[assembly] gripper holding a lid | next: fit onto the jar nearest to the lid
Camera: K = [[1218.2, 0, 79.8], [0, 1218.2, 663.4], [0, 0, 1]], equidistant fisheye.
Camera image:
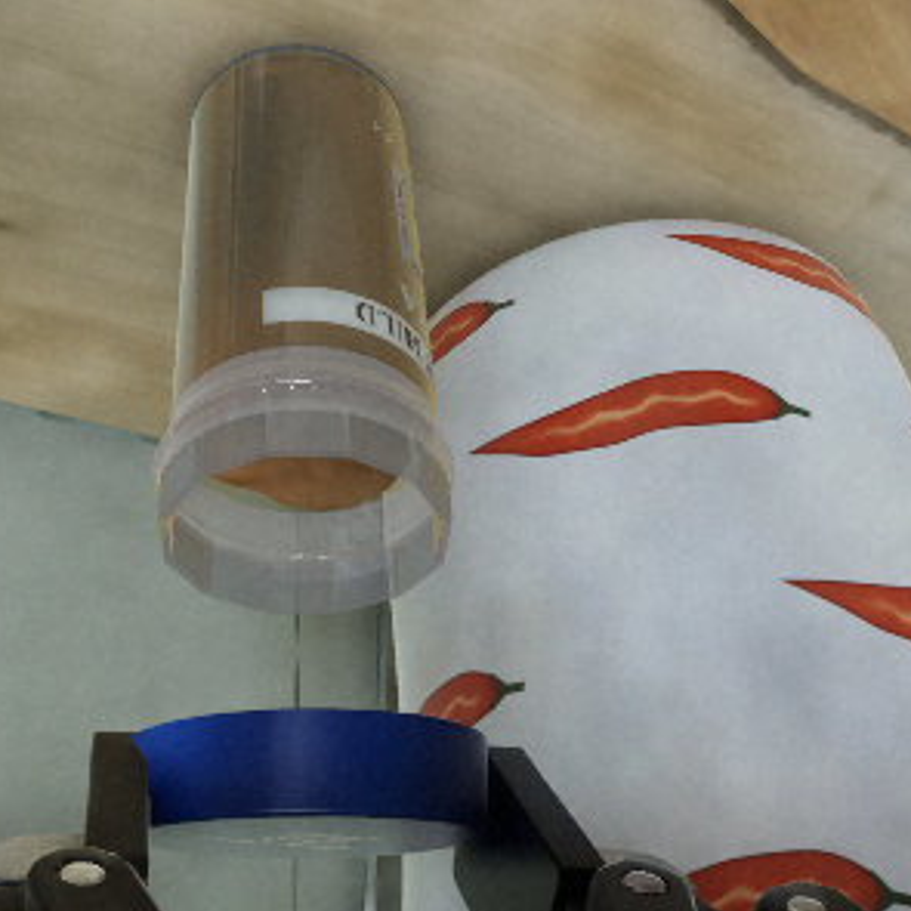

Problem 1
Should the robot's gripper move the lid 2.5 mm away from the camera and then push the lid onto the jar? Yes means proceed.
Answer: No. That move goes the wrong way. Swing the lid's tail end 13° toward the camera, pivoting on its leading end. Move the lid 2.5 mm toward the camera. Then push it straight on.
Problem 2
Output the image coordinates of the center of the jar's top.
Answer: (304, 540)
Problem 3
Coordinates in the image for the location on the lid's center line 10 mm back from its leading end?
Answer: (306, 819)
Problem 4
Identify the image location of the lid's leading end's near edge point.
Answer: (307, 706)
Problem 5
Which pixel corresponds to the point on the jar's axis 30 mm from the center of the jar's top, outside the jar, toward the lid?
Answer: (305, 723)
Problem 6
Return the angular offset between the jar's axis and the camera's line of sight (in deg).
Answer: 56°
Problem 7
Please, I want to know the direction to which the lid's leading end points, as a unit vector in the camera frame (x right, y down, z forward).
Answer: [0.03, -0.97, 0.26]
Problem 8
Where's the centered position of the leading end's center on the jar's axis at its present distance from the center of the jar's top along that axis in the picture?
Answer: (305, 740)
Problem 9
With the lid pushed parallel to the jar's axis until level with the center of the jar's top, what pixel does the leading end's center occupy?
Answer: (305, 549)
